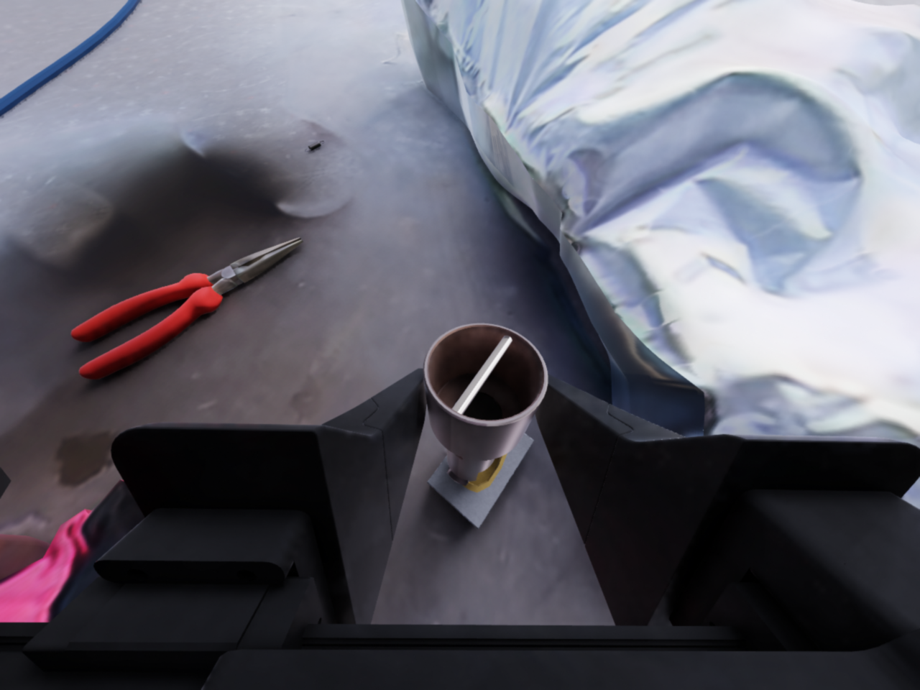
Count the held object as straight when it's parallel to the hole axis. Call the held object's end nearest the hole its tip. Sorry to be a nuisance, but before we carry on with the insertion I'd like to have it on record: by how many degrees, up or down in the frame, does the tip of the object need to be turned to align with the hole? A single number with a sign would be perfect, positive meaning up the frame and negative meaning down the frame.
+16°

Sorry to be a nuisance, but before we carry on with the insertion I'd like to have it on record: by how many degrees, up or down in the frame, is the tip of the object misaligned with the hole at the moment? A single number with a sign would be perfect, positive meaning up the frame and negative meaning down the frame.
-16°

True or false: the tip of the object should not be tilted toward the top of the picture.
False

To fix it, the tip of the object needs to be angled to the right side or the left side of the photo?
It needs to be angled to the right side.

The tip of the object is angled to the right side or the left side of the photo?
It is angled to the left side.

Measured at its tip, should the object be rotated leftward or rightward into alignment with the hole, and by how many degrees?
Rightward, 3°

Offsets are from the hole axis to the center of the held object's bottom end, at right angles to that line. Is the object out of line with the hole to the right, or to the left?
left

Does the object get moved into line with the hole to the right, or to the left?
right

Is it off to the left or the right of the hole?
left
